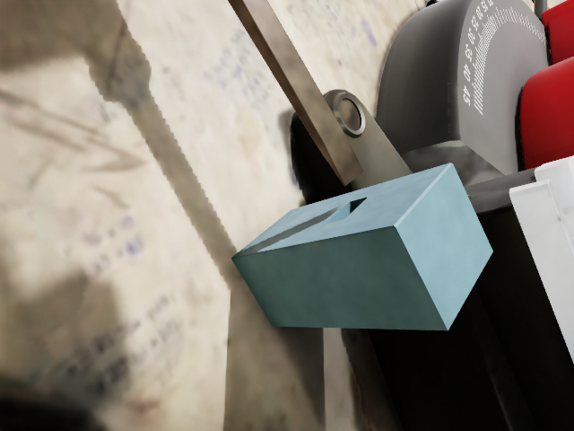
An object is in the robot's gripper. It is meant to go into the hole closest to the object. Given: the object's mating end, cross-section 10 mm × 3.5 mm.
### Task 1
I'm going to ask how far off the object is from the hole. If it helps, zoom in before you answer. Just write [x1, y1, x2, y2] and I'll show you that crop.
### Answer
[280, 80, 450, 250]
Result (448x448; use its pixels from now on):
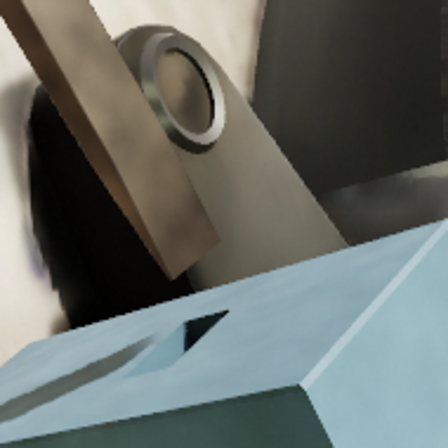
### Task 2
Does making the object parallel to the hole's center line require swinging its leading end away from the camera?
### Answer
Yes
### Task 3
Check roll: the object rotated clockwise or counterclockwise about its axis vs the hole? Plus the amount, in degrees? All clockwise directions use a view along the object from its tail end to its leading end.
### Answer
6.2° clockwise
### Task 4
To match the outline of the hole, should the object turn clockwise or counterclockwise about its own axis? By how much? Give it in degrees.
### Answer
6.2° counterclockwise
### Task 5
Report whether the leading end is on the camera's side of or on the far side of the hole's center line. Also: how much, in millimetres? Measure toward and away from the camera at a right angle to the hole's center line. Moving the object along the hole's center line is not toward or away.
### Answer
4.2 mm to the far side
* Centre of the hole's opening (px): x=177, y=343
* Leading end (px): x=196, y=260
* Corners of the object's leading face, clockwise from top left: x=169, y=281, x=217, y=242, x=222, y=240, x=173, y=279
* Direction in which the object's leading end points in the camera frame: [0.53, 0.84, 0.14]
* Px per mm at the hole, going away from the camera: 2.2
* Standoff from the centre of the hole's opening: 6.9 mm
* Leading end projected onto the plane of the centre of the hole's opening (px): x=221, y=310
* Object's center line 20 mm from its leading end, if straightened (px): x=119, y=111
